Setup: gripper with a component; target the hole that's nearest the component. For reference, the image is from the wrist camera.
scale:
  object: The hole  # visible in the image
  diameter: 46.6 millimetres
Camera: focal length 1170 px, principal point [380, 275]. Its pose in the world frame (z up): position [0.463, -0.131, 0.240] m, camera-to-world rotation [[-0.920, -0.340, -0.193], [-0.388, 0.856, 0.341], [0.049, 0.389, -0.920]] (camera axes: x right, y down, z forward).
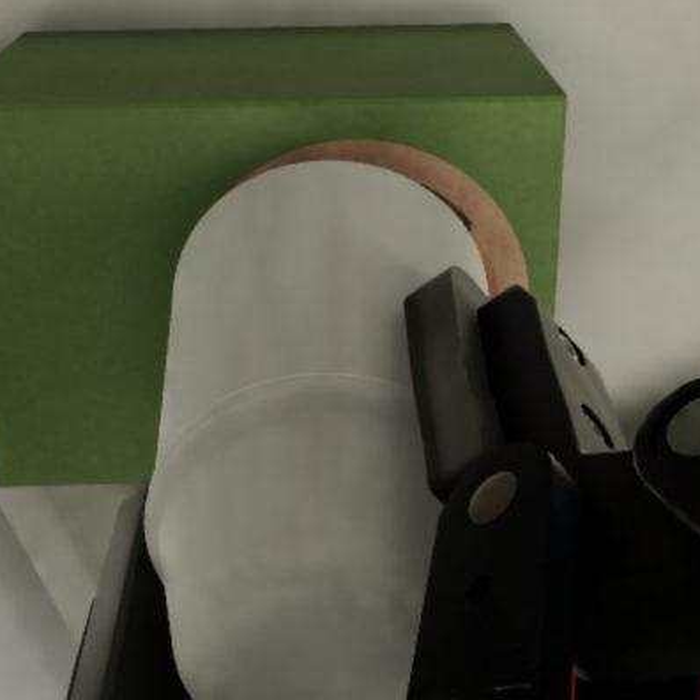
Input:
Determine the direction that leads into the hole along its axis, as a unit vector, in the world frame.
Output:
[0.00, 0.00, -1.00]
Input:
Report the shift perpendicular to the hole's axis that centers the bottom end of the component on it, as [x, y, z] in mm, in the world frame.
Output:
[-7.3, 6.7, 0.0]
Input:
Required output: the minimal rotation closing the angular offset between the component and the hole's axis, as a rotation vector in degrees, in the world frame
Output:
[7, 1, 0]
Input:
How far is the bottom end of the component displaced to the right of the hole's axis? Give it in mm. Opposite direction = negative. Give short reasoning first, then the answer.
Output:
Leading end at [331, 301], hole at [356, 307]
Gap along the axis ≈ 17.6 mm
Pushed straight in, it lands at [330, 256]
Its miss has a component of 23.6 px left
Scale that way ≈ 6.21 px/mm
Offset = 23.6 / 6.21 = 3.8 mm
Answer: -3.8
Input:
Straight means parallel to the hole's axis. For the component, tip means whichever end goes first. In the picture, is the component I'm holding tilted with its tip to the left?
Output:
No
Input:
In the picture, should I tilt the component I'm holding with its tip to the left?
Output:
Yes
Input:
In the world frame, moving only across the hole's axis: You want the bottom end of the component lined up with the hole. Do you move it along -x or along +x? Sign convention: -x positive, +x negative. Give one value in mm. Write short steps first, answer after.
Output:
Move right ≈ 3.8 mm, along [-0.91, -0.42, 0.00]
Move to the far side ≈ 9.2 mm, along [-0.42, 0.91, 0.00]
x: 3.8 × -0.91 + 9.2 × -0.42 = -7.3 mm
Answer: 7.3
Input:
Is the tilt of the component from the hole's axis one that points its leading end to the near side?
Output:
yes
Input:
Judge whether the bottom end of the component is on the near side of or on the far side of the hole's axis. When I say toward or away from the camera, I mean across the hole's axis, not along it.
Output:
near side
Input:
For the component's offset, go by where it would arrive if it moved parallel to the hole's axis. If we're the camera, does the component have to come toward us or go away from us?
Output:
away from us
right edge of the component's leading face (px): [486, 295]
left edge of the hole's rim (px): [213, 314]
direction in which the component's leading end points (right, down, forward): [-0.02, -0.50, 0.87]
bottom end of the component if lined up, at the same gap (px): [360, 355]
